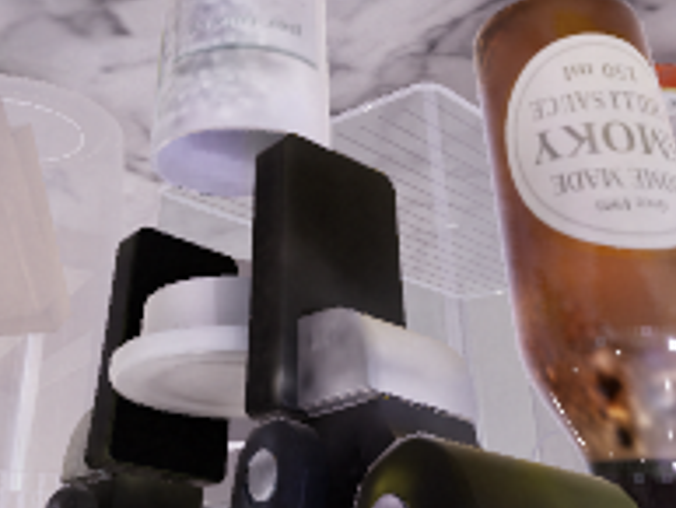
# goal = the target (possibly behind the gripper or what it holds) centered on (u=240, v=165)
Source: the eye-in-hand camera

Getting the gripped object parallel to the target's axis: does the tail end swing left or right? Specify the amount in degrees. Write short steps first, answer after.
Leading end at (237, 312)
10 mm back along its center line: (234, 381)
If it were straight, that would be at (235, 383)
The difference has a component of 0.4 px left
At about 7.05 px/mm, that's 0.4 / 7.05 = 0.1 mm
Its tail end leans asin(0.1 / 10) = 1° that way, so its leading end points right
=> 1° right
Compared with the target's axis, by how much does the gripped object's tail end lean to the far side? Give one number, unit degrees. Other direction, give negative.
-6
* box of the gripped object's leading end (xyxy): [144, 276, 328, 342]
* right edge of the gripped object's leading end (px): (328, 314)
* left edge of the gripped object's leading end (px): (144, 310)
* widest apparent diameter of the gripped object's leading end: 184 px
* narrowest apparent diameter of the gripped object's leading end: 66 px
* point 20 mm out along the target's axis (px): (237, 287)
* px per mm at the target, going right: 6.1
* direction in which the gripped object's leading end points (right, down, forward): [0.01, -0.80, 0.61]
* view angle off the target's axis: 66°
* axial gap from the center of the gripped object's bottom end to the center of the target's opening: 23.9 mm
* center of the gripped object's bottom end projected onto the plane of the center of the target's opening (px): (240, 163)
